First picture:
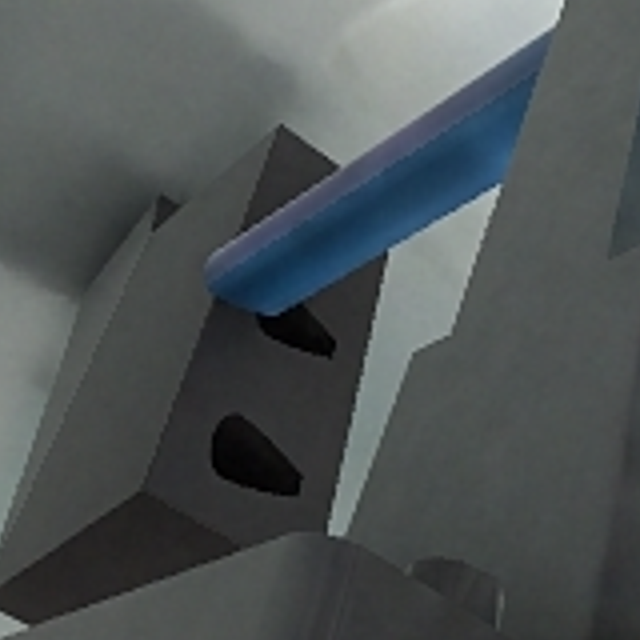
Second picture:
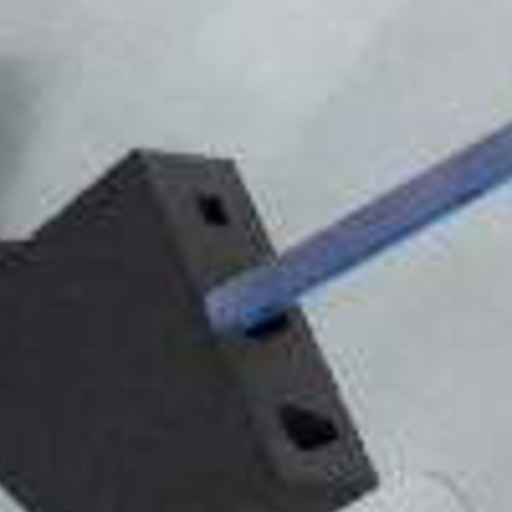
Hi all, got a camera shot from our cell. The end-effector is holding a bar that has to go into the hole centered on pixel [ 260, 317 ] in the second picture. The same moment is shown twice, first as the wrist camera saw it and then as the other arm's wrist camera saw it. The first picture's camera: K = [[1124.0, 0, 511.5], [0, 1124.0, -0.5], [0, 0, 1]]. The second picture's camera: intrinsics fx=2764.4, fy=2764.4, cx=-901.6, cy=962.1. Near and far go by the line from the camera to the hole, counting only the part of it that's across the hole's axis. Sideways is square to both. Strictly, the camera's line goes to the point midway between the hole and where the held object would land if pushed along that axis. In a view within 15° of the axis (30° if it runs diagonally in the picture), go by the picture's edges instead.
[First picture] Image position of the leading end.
(241, 286)

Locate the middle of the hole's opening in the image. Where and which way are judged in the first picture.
(297, 325)

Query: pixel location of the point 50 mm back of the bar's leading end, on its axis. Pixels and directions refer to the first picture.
(467, 145)

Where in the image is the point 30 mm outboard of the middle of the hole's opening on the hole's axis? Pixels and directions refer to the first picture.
(426, 232)

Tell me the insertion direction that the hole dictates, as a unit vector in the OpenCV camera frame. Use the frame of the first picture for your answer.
[-0.70, 0.57, 0.44]

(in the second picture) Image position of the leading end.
(231, 314)

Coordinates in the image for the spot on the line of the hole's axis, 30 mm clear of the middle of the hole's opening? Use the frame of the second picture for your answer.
(396, 217)

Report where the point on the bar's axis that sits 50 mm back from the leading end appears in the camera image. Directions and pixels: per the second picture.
(482, 172)

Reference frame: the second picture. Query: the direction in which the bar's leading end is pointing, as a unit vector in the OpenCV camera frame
[-0.48, 0.27, 0.83]

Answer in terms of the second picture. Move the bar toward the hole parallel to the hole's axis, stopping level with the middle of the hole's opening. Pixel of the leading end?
(221, 322)

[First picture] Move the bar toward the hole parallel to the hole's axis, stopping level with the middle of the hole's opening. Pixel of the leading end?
(232, 293)

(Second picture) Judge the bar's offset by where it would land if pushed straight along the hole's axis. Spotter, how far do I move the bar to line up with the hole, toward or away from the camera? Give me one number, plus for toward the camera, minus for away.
-11.4 mm

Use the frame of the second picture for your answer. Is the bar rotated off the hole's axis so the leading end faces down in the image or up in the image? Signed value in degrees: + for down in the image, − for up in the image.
-6.9

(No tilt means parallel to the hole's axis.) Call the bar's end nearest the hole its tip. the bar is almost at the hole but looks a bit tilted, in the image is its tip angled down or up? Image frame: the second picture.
its tip is angled up.
